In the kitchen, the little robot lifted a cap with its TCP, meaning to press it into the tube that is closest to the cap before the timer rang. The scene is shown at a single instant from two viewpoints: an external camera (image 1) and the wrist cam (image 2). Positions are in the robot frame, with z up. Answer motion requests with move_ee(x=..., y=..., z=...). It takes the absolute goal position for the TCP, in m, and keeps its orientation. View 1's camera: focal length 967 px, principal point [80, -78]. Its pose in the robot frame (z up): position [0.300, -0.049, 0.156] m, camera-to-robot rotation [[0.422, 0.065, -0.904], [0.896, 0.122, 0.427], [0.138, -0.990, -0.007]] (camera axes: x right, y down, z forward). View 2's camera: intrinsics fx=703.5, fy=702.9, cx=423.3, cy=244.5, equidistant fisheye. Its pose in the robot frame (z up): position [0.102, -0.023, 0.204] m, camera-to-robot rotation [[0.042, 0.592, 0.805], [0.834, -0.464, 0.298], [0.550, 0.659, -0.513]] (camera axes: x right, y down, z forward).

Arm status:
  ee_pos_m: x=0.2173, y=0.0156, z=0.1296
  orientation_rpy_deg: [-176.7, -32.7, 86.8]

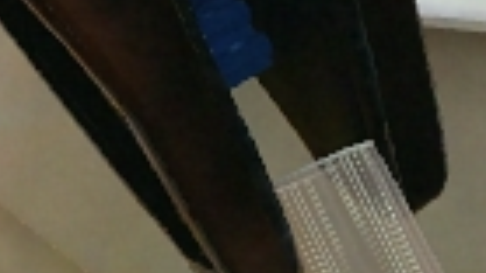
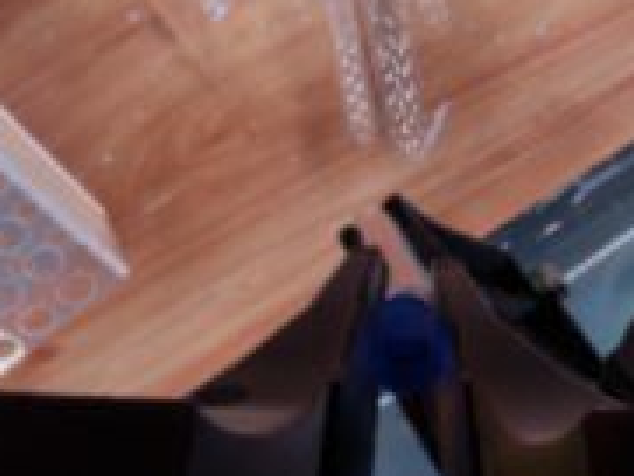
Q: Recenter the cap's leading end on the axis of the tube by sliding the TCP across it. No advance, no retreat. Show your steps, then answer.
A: Now at x=0.2173, y=0.0156, z=0.1296
Move by x=0.0030, y=0.0012, z=0.0026
x: 0.2173 + 0.0030 = 0.2203
y: 0.0156 + 0.0012 = 0.0168
z: 0.1296 + 0.0026 = 0.1322
Answer: move_ee(x=0.2203, y=0.0168, z=0.1322)
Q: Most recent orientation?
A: [-176.7, -32.7, 86.8]
